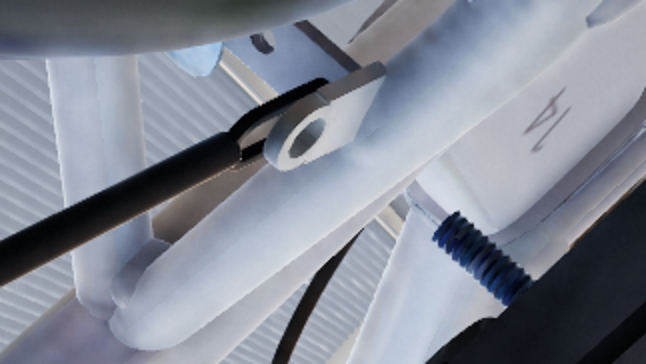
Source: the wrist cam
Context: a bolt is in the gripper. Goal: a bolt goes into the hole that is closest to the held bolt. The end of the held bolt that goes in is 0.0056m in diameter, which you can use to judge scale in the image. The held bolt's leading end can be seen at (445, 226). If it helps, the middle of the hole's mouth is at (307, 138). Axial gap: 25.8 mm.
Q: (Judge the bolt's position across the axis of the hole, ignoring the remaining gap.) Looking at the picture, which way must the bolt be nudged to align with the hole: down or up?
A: Down
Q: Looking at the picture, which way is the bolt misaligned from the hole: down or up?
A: Up
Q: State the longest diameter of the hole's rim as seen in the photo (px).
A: 50 px
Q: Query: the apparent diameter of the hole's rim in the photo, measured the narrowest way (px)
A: 19 px
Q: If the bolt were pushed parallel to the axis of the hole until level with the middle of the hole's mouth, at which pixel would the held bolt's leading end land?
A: (313, 104)
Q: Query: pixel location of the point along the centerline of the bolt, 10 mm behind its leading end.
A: (499, 275)
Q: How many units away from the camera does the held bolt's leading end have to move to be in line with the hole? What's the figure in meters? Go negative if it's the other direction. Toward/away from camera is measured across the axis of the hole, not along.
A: +0.0068
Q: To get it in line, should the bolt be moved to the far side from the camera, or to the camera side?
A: To the far side from the camera, 6.8 mm.
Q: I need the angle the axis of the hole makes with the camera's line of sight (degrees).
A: 68°
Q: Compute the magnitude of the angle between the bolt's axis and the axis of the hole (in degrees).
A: 1°
